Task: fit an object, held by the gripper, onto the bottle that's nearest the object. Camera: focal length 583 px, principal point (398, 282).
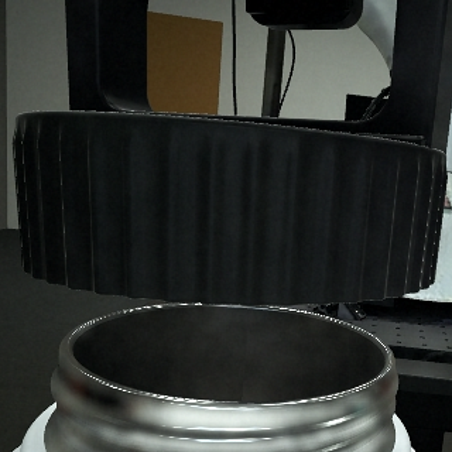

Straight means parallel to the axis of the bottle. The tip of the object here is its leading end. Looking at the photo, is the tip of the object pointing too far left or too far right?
It's pointing too far right.
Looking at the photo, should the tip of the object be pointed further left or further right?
It should be pointed further left.
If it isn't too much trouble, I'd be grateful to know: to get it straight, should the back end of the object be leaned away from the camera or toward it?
Toward
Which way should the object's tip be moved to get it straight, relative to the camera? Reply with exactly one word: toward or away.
away
